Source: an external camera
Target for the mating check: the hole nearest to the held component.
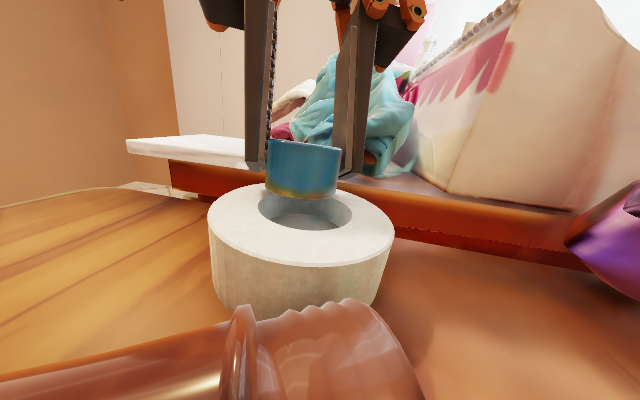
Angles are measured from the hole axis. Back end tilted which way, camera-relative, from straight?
Away from the camera.
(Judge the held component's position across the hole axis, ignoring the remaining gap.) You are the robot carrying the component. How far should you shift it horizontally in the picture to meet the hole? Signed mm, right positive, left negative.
+3 mm
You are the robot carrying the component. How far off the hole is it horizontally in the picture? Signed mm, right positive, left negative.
-3 mm
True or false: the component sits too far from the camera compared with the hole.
True
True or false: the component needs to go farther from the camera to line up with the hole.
False
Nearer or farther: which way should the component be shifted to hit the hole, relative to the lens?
Nearer
